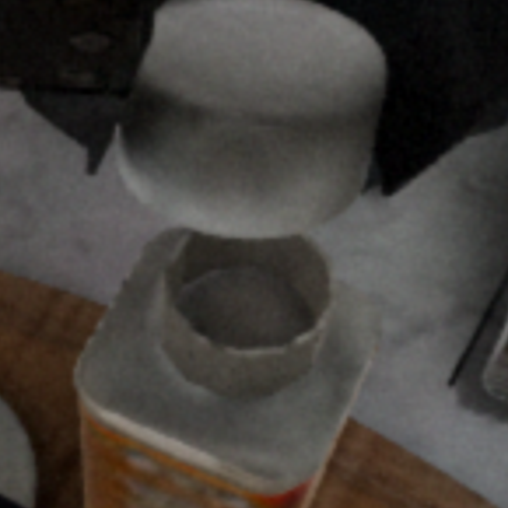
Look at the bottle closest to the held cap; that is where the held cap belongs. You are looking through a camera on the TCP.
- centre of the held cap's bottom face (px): (239, 165)
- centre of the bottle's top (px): (249, 282)
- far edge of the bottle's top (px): (261, 214)
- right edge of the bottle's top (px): (338, 295)
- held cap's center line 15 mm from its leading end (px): (252, 85)
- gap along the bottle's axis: 46.1 mm
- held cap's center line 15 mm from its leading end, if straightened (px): (249, 100)
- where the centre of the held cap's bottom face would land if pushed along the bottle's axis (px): (214, 319)

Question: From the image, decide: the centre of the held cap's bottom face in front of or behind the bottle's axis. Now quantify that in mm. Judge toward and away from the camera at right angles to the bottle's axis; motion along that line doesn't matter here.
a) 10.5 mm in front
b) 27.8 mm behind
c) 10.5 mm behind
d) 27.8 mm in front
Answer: a

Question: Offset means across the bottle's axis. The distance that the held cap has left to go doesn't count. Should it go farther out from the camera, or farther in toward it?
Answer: Farther out from the camera, 10.5 mm.

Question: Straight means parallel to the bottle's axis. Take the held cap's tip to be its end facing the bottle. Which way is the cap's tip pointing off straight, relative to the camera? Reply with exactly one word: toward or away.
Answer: toward

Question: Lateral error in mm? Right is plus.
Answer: -5.8 mm

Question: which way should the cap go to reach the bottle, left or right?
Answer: right
